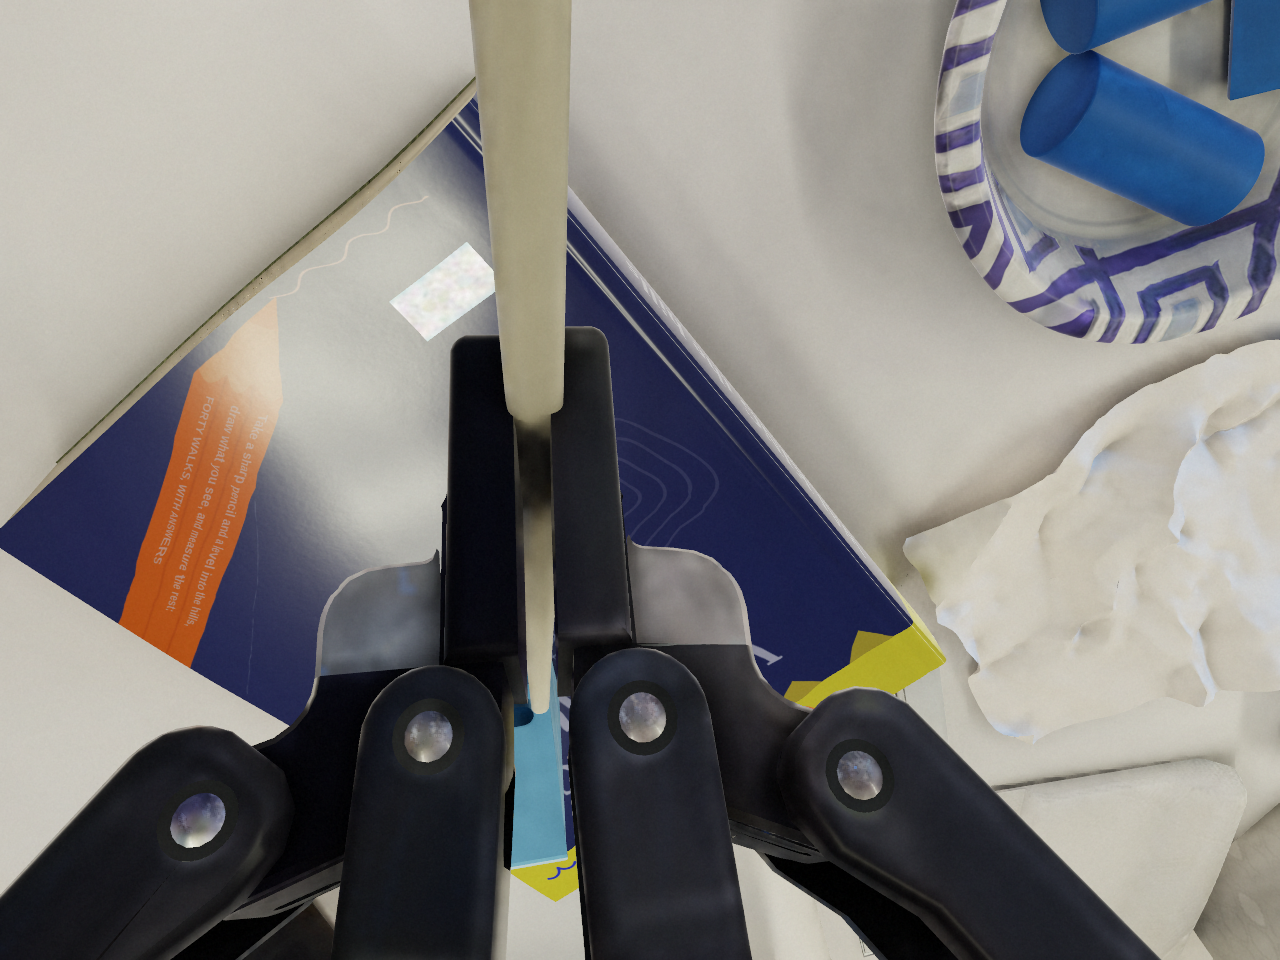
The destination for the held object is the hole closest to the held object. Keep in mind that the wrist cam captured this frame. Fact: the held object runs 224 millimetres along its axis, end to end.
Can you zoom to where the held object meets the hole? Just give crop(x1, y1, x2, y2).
crop(480, 660, 630, 810)
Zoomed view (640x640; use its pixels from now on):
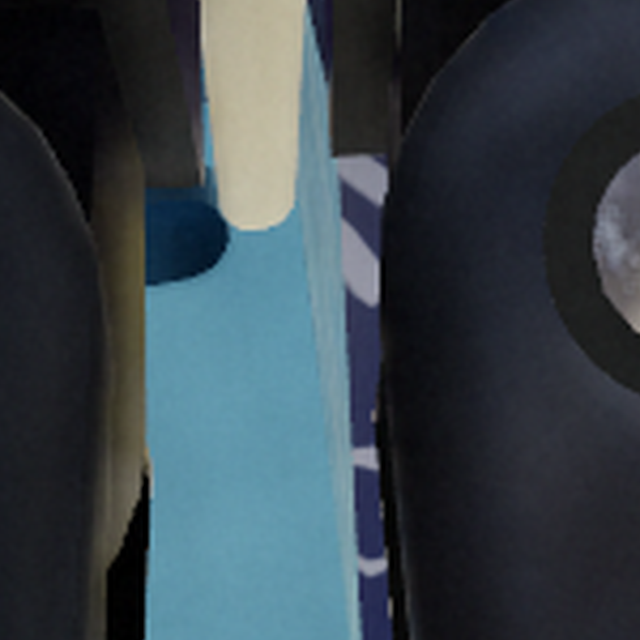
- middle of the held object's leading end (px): (257, 204)

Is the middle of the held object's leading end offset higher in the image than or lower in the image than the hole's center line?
lower

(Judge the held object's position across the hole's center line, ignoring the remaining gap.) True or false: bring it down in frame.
False
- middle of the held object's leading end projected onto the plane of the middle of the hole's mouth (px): (261, 284)

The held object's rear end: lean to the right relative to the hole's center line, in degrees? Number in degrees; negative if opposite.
0
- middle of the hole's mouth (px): (162, 221)

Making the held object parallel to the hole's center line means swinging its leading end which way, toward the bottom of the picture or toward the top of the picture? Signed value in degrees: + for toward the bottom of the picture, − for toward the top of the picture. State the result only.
-2

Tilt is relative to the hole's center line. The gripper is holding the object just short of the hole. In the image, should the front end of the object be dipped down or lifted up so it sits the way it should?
up
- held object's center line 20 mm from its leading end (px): (254, 118)

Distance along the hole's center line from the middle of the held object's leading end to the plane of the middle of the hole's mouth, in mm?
Unclear when looking along the axis: about 11 to 37 mm. A look from the side would settle it.
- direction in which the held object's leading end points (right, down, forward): [-0.09, 0.46, 0.88]
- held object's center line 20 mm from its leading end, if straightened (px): (252, 129)
